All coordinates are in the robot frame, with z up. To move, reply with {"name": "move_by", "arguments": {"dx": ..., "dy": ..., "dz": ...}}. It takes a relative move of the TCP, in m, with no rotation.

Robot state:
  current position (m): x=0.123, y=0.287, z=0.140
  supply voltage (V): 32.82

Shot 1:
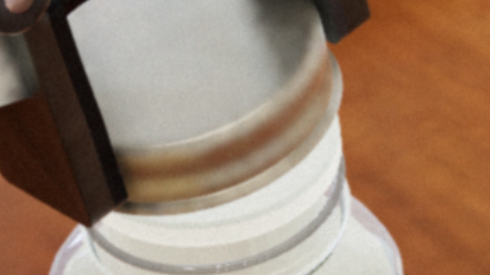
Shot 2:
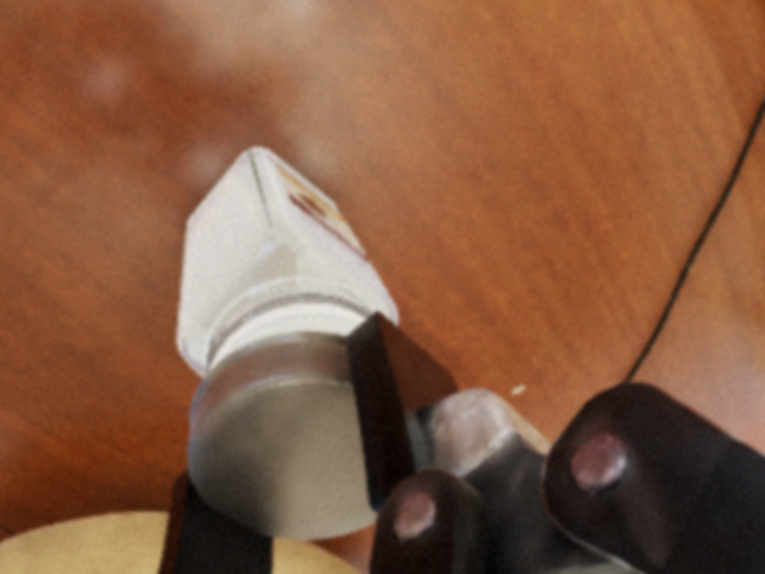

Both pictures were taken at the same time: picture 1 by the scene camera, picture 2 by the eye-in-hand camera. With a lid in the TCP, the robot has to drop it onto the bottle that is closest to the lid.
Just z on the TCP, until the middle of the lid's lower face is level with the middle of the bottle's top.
{"name": "move_by", "arguments": {"dx": 0.000, "dy": 0.000, "dz": -0.005}}
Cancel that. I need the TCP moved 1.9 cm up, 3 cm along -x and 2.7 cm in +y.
{"name": "move_by", "arguments": {"dx": -0.030, "dy": 0.027, "dz": 0.019}}
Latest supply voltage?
32.82 V
